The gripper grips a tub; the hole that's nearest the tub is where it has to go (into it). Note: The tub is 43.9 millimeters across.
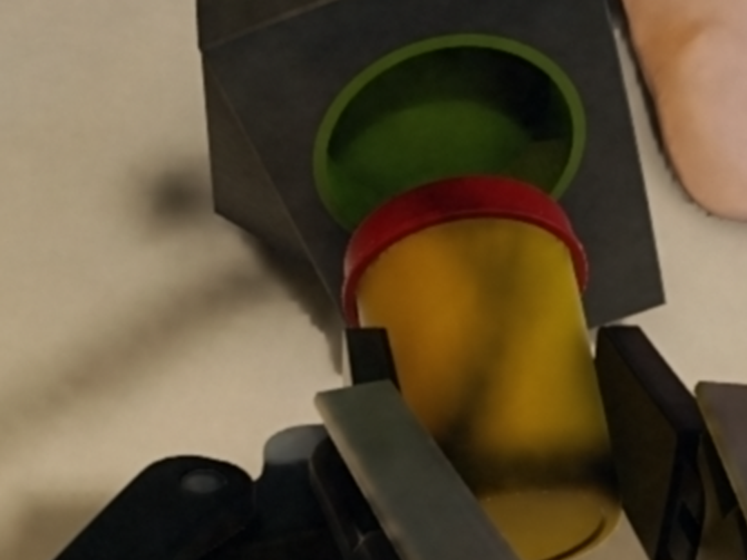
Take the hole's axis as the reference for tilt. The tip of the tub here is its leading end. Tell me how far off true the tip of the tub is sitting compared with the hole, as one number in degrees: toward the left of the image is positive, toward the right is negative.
-5°

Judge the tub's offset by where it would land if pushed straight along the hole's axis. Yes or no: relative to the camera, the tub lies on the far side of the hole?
Yes

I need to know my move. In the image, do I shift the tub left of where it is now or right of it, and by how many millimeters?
Right of it, 4.4 mm

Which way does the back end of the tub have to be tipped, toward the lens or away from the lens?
Toward the lens

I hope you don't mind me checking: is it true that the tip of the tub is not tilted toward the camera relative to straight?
No
